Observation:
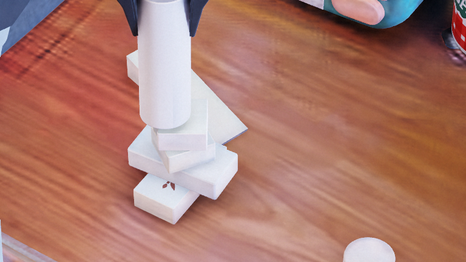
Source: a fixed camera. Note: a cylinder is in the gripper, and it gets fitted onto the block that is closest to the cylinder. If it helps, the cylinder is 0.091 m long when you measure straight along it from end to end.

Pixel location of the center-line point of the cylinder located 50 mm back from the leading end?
[162, 46]
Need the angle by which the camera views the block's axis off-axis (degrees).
44.9°
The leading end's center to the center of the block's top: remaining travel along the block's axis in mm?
2.9 mm
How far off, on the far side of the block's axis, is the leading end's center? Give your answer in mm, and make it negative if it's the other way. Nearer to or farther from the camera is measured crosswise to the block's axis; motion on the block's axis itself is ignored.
-0.1
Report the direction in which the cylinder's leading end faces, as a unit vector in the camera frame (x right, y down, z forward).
[0.00, 0.76, 0.65]
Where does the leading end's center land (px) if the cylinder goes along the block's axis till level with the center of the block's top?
[165, 116]
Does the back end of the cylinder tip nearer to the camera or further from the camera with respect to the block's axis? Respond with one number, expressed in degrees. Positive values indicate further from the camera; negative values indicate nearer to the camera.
5.1
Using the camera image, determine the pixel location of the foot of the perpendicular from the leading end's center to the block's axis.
[182, 112]
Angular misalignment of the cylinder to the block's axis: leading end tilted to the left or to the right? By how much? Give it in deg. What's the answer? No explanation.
left, 0.4°
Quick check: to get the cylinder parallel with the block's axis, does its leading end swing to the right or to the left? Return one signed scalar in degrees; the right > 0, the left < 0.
0.4
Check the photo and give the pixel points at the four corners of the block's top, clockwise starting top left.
[159, 98], [207, 98], [206, 134], [157, 133]
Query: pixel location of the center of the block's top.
[182, 115]
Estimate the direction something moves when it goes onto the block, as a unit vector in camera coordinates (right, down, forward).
[0.00, 0.70, 0.72]
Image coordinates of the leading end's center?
[165, 113]
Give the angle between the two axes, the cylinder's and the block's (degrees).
5.1°
